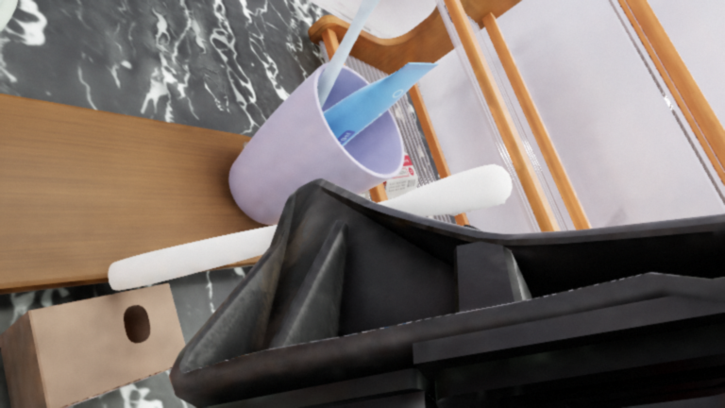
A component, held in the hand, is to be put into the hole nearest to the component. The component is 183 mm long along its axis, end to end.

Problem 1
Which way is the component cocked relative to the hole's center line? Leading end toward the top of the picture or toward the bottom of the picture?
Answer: up
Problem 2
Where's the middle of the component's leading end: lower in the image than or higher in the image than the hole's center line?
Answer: higher
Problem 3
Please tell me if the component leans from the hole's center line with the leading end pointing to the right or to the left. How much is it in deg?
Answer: 14° left
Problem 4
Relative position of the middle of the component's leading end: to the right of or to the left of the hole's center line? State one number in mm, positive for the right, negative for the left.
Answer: -18.1
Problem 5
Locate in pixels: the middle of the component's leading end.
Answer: (110,277)
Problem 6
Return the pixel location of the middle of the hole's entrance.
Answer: (137,323)
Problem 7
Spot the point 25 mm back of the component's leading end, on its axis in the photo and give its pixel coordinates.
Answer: (145,269)
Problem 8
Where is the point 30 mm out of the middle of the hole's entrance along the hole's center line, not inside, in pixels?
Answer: (167,306)
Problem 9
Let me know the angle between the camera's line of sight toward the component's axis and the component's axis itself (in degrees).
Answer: 33
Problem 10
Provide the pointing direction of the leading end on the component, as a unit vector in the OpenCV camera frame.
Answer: [-0.87, 0.22, 0.45]
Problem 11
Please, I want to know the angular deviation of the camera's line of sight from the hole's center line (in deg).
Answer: 26
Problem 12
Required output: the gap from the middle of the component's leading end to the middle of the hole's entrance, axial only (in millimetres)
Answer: 1.6
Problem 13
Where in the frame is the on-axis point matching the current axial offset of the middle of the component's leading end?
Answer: (138,323)
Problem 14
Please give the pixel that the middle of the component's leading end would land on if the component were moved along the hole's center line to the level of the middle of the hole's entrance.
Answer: (109,278)
